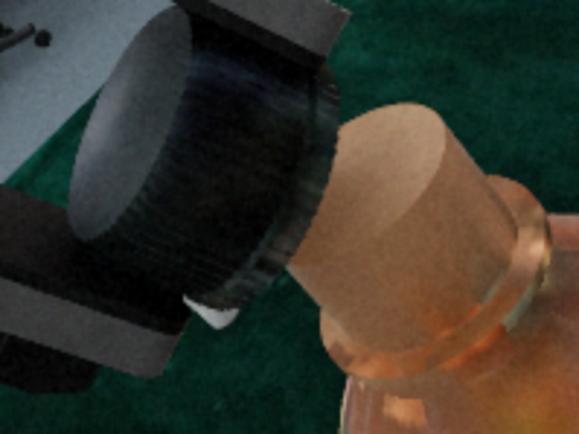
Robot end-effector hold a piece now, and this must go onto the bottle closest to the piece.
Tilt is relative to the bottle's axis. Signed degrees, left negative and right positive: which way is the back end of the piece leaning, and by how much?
-23°
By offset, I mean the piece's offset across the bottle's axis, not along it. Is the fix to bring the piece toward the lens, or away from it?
Away from the lens, 2.2 mm.
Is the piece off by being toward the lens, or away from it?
Toward the lens, 2.2 mm.
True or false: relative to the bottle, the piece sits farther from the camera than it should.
False
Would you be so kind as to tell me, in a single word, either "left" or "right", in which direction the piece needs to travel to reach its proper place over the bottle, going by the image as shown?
right
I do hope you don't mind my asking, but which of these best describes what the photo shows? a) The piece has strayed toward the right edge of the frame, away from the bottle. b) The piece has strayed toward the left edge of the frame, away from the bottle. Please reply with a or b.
b
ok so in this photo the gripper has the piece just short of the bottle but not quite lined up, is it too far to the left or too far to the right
too far to the left
